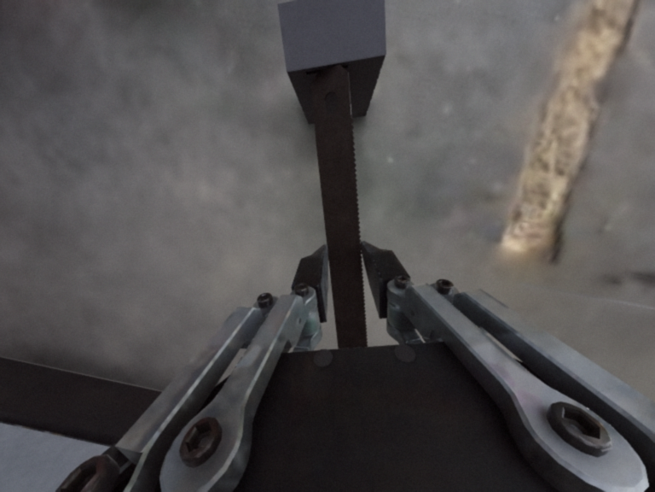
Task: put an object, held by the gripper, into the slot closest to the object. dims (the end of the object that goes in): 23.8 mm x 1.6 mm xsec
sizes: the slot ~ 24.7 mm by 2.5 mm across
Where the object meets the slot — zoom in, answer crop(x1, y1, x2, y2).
crop(280, 30, 450, 200)
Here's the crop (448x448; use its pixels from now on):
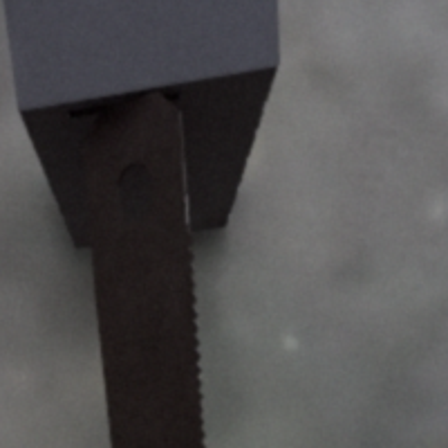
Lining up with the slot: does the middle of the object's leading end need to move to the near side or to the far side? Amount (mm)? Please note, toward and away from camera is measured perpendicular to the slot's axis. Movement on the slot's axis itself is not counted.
Far side, 0.4 mm
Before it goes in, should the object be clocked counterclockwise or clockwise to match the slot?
clockwise
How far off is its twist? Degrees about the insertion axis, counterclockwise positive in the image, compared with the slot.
+19.8
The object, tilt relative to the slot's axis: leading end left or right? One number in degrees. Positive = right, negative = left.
0.3
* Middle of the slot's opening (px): [123, 105]
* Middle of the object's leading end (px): [128, 104]
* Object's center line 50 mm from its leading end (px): [149, 350]
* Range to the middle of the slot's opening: 14.9 cm
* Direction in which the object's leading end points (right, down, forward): [-0.10, -0.97, -0.24]
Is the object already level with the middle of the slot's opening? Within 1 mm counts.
Yes
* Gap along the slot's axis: 0.3 mm
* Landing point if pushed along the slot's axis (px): [127, 103]
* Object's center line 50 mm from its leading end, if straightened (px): [150, 350]
